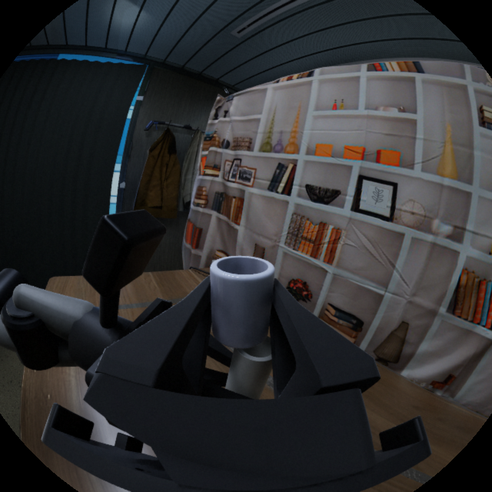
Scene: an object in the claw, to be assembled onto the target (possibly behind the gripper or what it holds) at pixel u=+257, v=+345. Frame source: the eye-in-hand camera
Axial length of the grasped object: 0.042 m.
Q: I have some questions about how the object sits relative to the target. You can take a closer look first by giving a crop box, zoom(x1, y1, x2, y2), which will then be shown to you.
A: zoom(180, 240, 330, 390)
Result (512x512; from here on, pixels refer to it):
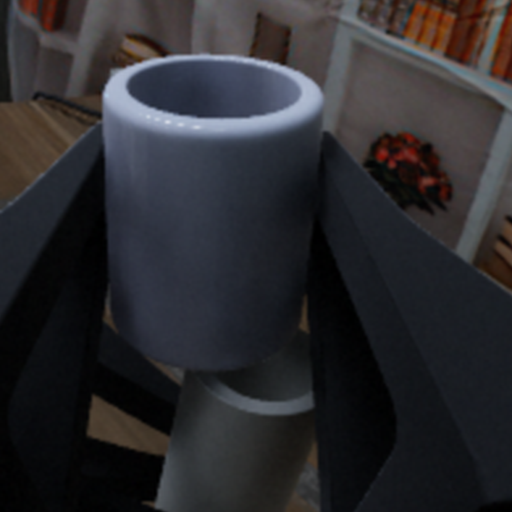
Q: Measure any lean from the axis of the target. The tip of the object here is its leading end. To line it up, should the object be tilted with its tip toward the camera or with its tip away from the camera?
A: Tilt it 2° with its tip toward the camera.
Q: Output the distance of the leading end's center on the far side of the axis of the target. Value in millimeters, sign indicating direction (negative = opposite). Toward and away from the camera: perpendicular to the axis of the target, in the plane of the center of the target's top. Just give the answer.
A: 5
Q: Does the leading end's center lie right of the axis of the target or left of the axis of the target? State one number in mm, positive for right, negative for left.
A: -12
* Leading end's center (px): [206, 310]
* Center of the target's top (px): [264, 361]
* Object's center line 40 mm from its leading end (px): [213, 99]
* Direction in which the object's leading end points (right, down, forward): [-0.04, 0.97, 0.25]
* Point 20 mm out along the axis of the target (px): [290, 268]
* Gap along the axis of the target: 4 mm
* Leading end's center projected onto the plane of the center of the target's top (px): [202, 327]
